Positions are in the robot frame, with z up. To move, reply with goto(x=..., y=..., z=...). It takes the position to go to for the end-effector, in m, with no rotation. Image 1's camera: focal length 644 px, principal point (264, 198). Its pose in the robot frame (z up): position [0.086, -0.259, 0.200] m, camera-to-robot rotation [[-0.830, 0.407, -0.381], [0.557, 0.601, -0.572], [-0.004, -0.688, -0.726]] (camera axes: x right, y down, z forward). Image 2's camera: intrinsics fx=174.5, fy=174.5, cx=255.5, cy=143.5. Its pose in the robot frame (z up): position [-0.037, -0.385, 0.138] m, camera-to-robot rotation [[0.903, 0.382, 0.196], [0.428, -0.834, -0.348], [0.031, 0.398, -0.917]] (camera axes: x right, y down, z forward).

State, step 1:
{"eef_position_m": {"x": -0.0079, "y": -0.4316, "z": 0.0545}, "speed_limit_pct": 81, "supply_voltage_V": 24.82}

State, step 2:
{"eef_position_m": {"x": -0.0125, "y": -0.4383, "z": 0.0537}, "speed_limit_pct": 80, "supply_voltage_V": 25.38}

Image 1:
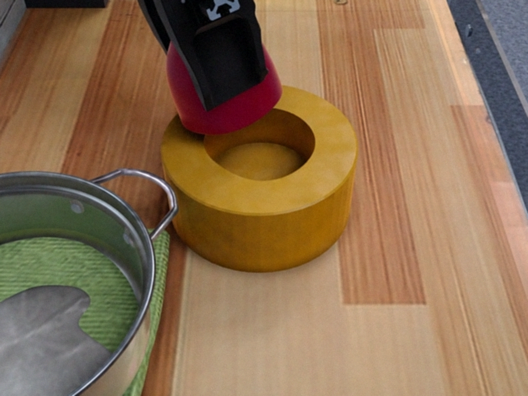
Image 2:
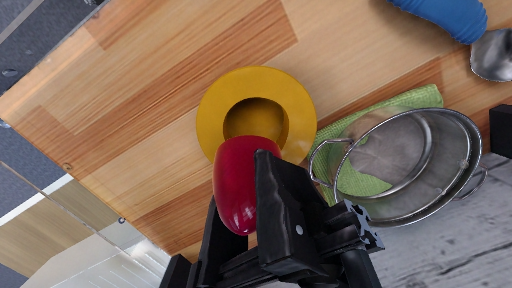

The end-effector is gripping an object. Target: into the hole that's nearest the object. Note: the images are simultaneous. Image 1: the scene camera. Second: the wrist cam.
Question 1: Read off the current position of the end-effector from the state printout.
{"x": -0.0125, "y": -0.4383, "z": 0.0537}
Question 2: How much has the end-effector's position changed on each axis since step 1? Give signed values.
{"x": -0.0046, "y": -0.0067, "z": -0.0008}
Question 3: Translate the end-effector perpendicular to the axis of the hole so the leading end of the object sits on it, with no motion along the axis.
goto(x=-0.0145, y=-0.4218, z=0.0537)
